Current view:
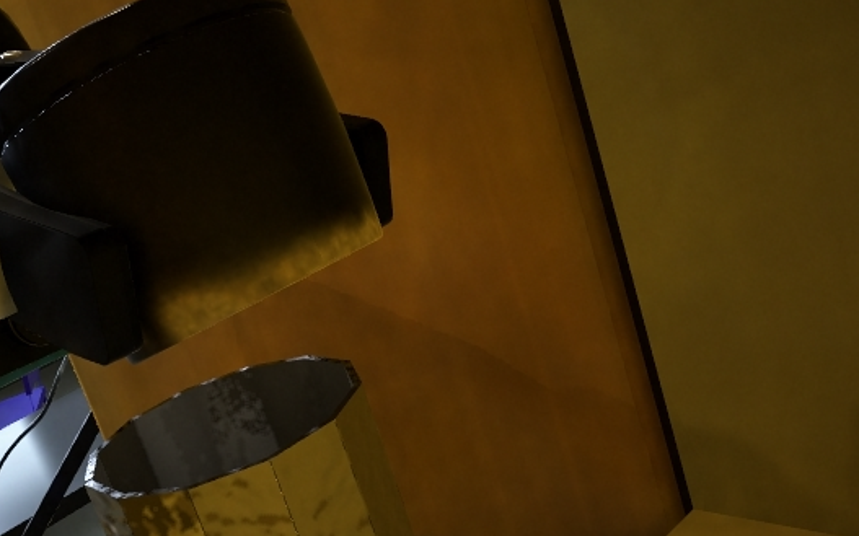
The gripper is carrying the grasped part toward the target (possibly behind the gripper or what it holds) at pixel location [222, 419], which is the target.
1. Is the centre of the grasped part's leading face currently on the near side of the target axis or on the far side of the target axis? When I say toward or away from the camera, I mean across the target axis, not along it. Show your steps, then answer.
Bottom at x=259, y=302, target at x=222, y=419
Gap along the axis ≈ 14.1 mm
Pushed straight on, it lands at x=285, y=371
Its miss has a component of 22.2 px to the far side
Scale that way ≈ 1.78 px/mm
Offset = 22.2 / 1.78 = 12.5 mm
So: far side
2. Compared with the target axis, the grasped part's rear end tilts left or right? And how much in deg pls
left, 6°
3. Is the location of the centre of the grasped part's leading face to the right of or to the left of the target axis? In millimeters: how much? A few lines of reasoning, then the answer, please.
Bottom at x=259, y=302, target at x=222, y=419
Gap along the axis ≈ 14.1 mm
Pushed straight on, it lands at x=285, y=371
Its miss has a component of 75.3 px right
Scale that way ≈ 5.65 px/mm
Offset = 75.3 / 5.65 = 13.3 mm
So: right, 13.3 mm
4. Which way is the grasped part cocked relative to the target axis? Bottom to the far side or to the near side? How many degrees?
near side, 14°
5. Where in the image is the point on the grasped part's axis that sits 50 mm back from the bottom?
x=133, y=52
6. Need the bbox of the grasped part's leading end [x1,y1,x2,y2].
[131, 238, 386, 367]
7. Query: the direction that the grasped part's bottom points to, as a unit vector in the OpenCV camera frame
[0.45, 0.89, 0.04]
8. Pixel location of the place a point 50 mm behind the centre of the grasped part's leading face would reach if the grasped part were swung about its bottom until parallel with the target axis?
x=160, y=31
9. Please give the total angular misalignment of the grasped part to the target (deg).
15°
